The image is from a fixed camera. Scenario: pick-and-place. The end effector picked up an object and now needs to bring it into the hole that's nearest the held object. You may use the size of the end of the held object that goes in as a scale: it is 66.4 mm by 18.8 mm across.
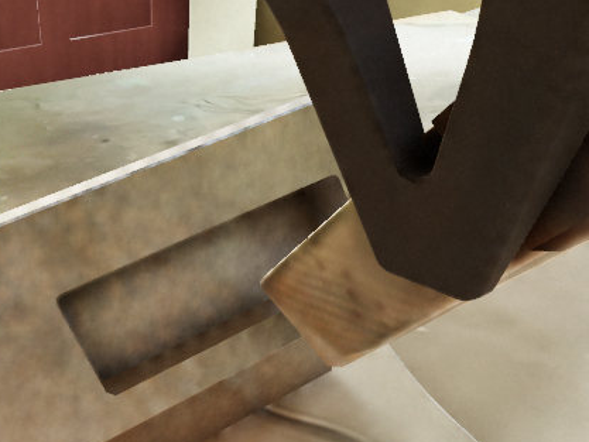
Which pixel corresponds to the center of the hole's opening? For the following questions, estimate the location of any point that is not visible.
(229, 278)

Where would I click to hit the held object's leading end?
(427, 262)

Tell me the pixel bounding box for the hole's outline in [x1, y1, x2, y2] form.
[56, 176, 371, 393]

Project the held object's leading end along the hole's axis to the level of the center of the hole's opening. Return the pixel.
(347, 265)

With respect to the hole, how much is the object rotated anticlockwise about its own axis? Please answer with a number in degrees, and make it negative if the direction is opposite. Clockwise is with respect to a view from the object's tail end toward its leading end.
-2.1

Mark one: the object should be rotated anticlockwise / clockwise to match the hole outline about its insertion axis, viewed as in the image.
anticlockwise

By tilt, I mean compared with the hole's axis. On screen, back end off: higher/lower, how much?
Higher, 24.5°

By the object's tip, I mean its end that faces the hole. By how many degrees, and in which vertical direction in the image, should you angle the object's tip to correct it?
24.5° up

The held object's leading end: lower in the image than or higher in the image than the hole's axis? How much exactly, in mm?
higher, 2.2 mm

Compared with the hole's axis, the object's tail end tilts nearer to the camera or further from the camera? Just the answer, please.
nearer

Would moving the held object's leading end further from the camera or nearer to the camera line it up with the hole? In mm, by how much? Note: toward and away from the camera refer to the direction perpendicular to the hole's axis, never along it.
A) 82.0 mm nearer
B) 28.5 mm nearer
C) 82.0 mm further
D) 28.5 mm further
B

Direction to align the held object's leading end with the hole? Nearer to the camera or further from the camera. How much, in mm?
nearer, 28.5 mm

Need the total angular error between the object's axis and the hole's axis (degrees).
26.0°
